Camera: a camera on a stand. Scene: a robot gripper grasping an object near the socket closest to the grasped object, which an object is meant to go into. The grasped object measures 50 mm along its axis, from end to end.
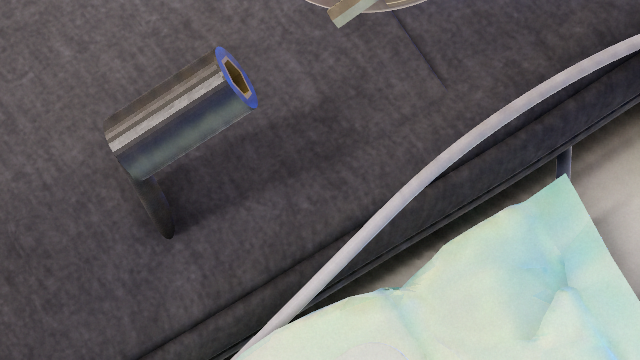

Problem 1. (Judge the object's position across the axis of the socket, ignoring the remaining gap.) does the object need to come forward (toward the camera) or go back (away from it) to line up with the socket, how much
forward, 3.1 mm
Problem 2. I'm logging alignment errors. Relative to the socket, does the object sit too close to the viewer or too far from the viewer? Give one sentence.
It sits too far from the viewer.
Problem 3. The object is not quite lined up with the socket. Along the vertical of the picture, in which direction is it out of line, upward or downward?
Downward
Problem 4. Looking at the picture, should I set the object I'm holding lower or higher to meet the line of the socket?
higher
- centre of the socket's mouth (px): (236, 77)
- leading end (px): (333, 19)
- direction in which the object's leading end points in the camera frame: [-0.80, 0.55, 0.22]
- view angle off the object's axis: 80°
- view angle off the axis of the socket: 74°
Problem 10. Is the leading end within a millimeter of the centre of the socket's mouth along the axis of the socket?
no
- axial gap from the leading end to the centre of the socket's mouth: 26.3 mm
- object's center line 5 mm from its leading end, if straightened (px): (350, 7)
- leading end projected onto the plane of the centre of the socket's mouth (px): (241, 78)
